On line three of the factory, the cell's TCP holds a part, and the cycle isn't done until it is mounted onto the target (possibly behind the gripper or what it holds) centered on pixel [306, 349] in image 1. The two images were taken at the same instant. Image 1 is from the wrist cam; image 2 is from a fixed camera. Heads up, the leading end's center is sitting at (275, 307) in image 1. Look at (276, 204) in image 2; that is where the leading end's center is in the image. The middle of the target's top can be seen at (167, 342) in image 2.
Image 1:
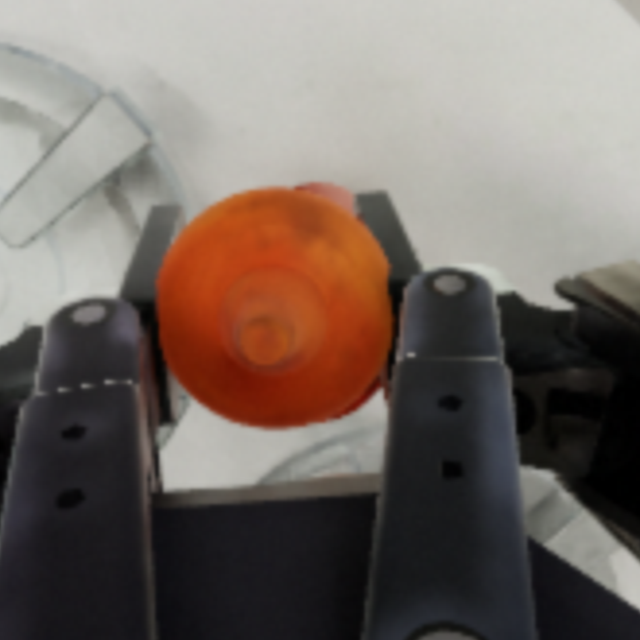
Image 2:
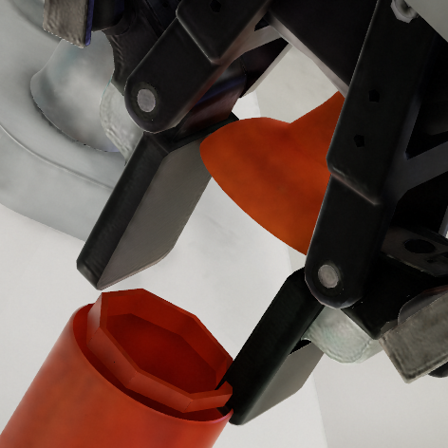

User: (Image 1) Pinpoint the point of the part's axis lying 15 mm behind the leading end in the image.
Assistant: (275, 323)
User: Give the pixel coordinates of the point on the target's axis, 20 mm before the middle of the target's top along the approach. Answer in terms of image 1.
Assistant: (309, 393)
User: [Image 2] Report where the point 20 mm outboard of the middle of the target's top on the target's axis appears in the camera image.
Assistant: (223, 262)
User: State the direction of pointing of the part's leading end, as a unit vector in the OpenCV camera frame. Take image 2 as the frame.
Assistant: [-0.61, 0.73, 0.30]
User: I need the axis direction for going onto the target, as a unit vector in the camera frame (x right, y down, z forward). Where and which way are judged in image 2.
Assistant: [-0.51, 0.73, 0.44]
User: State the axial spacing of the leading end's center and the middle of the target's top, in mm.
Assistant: 26.9
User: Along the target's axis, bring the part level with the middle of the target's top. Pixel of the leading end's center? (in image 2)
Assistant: (200, 311)
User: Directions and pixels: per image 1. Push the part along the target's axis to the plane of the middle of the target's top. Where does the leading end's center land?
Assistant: (276, 262)
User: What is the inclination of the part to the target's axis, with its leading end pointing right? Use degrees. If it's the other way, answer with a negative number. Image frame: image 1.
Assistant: -1
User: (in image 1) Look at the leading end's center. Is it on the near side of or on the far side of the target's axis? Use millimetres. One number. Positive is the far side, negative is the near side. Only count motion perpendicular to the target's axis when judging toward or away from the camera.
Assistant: -16.5
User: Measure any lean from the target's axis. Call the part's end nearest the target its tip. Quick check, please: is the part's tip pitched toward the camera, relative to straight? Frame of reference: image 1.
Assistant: No
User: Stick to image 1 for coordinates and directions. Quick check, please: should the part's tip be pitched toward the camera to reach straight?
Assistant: Yes
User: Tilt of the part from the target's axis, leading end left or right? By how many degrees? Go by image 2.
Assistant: 4° left
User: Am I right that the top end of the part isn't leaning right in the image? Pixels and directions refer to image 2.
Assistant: No
